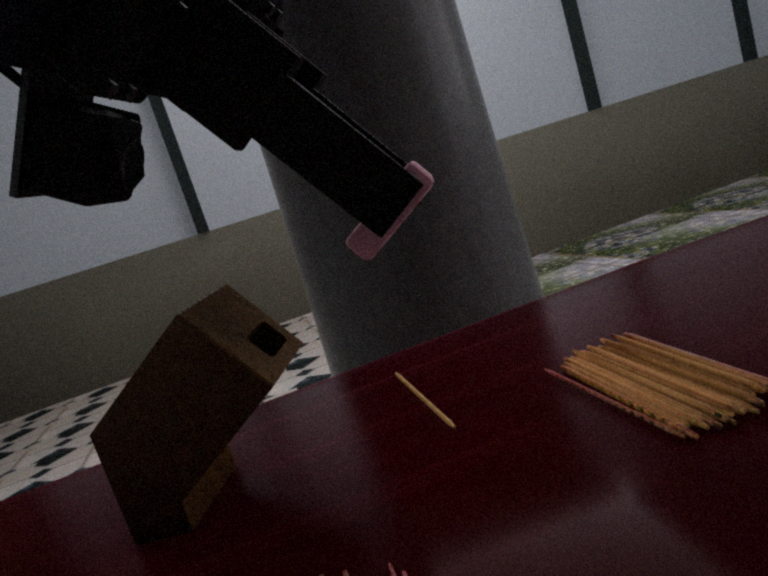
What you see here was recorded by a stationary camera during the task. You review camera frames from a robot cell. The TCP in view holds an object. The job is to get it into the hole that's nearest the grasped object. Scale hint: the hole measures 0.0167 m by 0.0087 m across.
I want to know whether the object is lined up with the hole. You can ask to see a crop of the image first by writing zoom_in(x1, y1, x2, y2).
zoom_in(150, 140, 440, 430)
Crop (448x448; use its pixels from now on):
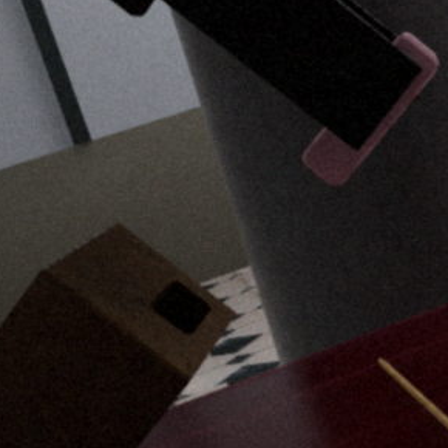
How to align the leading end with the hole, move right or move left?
Left
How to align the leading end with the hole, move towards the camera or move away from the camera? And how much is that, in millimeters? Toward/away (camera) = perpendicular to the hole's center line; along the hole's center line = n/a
0 mm
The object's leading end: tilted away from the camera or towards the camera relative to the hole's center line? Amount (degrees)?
0°
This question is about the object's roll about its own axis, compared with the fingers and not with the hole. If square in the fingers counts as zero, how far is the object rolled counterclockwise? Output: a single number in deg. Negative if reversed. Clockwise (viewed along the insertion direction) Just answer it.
2
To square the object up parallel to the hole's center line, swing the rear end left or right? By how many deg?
Left, 1°
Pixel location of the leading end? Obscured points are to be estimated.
(321, 168)
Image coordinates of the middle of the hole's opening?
(181, 306)
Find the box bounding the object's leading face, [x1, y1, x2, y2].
[297, 146, 344, 192]
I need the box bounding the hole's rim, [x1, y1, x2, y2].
[147, 278, 213, 337]
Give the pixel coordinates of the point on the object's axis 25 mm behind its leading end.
(419, 50)
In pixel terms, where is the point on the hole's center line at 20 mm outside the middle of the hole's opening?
(249, 218)
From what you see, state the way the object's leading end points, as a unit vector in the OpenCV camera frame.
[-0.63, 0.74, 0.22]
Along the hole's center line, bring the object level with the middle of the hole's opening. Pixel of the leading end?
(202, 321)
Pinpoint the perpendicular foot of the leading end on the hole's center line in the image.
(300, 152)
